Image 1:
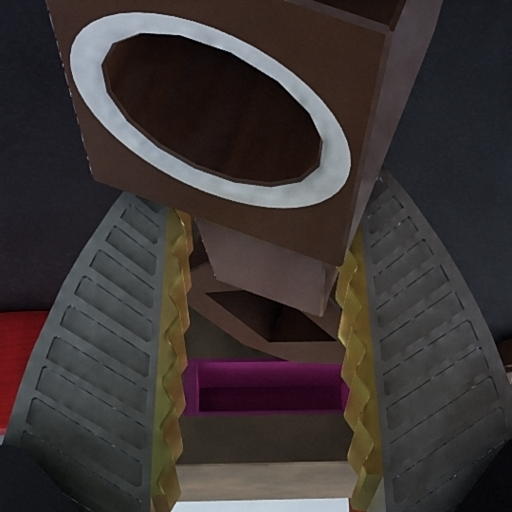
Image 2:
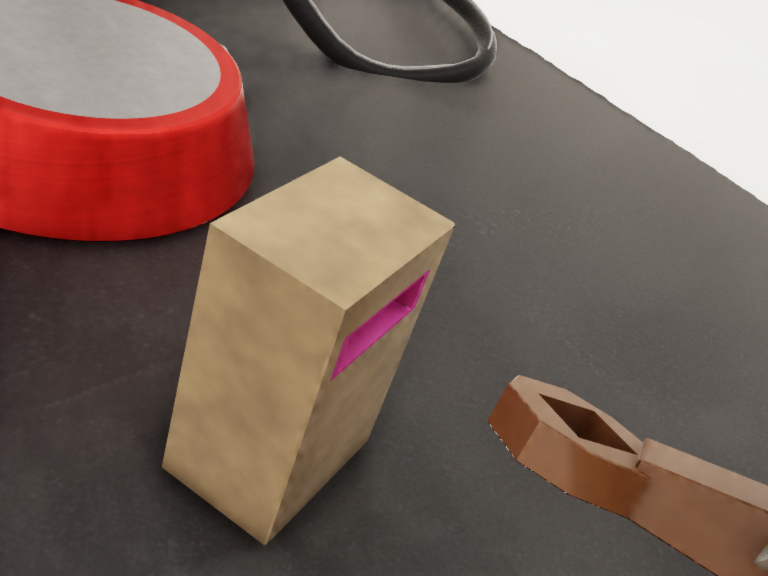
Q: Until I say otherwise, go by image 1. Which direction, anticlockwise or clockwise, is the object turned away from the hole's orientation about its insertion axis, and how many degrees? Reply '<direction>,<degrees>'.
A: clockwise,22.3

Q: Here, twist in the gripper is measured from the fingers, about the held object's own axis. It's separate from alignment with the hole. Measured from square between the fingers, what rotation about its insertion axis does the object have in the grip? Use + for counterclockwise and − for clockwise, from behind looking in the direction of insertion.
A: -22.2°
